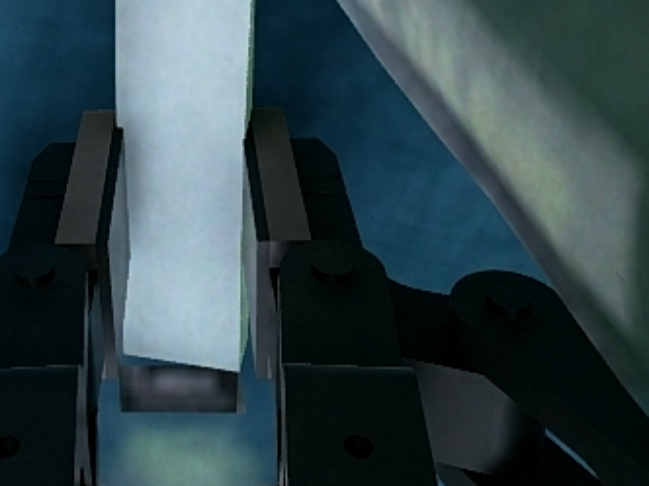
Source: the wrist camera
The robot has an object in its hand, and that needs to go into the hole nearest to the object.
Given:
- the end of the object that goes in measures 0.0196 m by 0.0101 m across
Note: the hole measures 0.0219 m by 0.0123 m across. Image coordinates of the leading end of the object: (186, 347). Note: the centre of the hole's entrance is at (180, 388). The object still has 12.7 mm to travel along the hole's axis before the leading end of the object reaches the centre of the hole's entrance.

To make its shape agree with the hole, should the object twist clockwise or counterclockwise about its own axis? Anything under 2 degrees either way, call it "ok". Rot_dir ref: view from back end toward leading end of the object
counterclockwise

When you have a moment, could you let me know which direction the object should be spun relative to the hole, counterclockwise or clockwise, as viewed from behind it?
Counterclockwise

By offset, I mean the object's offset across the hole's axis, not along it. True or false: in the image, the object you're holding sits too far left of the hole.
False

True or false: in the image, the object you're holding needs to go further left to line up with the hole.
True

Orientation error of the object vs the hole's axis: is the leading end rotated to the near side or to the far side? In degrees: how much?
near side, 0.5 degrees

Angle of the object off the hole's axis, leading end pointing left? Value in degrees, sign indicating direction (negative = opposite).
-0.2

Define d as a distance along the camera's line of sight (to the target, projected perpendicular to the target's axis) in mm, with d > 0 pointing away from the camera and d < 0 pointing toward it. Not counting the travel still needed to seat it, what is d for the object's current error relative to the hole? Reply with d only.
-5.1

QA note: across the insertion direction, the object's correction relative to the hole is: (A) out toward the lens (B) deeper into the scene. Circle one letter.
B

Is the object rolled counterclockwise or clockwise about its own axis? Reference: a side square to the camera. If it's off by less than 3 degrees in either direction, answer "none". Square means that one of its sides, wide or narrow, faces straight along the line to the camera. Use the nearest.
clockwise

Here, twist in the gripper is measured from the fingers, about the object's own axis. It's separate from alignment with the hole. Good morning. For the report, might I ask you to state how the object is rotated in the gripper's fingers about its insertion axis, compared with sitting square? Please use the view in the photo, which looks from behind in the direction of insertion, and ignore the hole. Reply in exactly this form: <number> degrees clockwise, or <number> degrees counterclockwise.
12.9 degrees clockwise

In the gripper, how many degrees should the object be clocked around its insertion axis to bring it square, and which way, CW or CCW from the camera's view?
12.9° CCW

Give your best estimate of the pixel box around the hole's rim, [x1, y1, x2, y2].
[117, 365, 246, 412]

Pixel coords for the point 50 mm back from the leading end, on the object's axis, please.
(188, 66)

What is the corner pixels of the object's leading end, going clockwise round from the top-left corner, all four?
(138, 321), (249, 338), (239, 374), (122, 355)

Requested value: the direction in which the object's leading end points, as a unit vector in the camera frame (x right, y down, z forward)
[0.01, 0.93, 0.36]

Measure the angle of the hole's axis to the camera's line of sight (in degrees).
50.5 degrees

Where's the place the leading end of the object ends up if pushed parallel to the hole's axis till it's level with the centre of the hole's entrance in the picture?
(185, 408)

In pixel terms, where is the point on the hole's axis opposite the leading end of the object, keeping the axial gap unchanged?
(181, 328)

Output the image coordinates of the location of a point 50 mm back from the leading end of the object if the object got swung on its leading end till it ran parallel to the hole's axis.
(190, 67)
